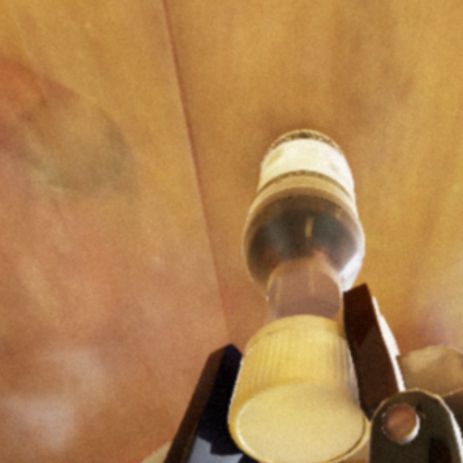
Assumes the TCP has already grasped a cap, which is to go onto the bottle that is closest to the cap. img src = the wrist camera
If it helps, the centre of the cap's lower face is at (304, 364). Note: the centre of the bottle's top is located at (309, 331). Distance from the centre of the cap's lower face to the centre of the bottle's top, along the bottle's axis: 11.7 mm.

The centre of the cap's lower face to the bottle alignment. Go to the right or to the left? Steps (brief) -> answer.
Leading end at (304, 364), bottle at (309, 331)
Gap along the axis ≈ 11.7 mm
Pushed straight on, it lands at (304, 336)
Its miss has a component of 5.6 px to the left
Scale that way ≈ 3.32 px/mm
Offset = 5.6 / 3.32 = 1.7 mm
Answer: right
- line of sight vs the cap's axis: 45°
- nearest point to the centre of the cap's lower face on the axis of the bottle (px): (310, 359)
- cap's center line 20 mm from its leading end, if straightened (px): (305, 432)
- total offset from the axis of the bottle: 2.5 mm
